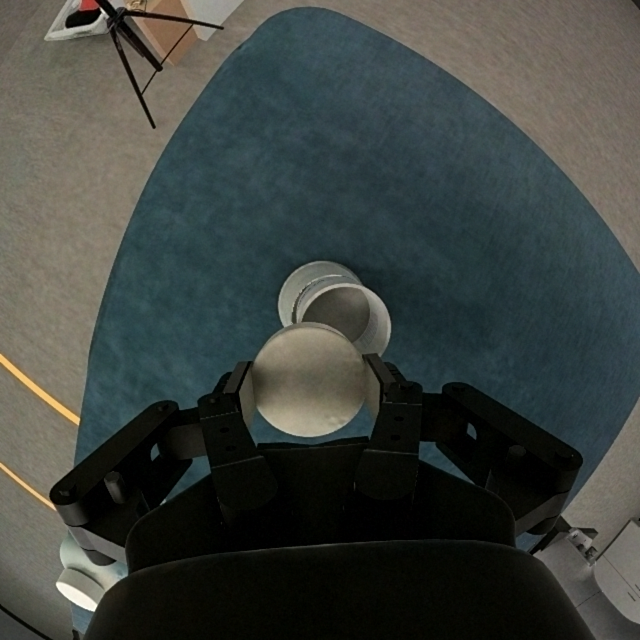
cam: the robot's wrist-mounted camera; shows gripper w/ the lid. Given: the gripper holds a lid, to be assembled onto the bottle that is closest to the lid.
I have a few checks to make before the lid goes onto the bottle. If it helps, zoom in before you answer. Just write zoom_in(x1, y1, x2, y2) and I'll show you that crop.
zoom_in(160, 240, 420, 500)
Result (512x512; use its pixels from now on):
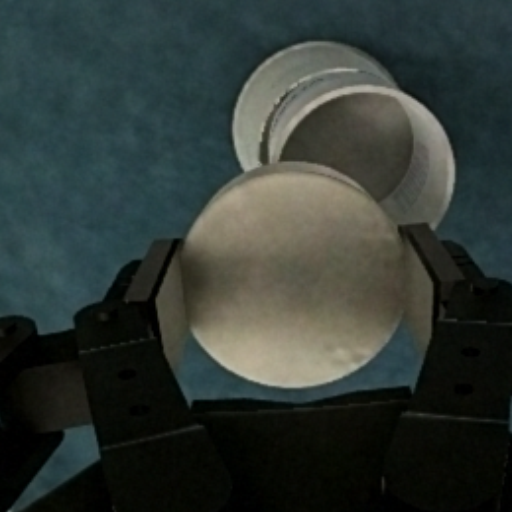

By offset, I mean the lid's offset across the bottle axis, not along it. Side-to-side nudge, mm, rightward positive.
24 mm

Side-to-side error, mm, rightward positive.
-24 mm

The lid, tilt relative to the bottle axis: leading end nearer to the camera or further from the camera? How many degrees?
4° further

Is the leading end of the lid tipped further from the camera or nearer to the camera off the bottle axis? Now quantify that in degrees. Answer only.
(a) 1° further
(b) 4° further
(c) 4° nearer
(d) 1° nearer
b

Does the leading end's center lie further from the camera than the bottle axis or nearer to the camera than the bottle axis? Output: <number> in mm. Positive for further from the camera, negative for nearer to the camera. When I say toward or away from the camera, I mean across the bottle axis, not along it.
15

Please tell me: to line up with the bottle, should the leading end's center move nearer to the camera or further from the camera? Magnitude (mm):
15 mm nearer

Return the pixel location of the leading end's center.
[292, 261]

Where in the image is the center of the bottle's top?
[363, 179]

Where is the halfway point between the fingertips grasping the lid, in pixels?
[293, 274]

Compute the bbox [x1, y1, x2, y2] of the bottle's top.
[269, 85, 454, 266]

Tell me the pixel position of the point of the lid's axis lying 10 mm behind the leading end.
[293, 274]

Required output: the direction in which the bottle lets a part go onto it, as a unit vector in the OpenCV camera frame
[-0.07, -0.21, 0.97]

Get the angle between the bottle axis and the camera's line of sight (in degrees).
16

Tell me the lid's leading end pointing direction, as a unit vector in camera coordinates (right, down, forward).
[-0.05, -0.15, 0.99]

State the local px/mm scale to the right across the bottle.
3.9

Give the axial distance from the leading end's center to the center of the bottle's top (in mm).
3

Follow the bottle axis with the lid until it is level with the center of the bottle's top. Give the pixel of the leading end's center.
[291, 258]
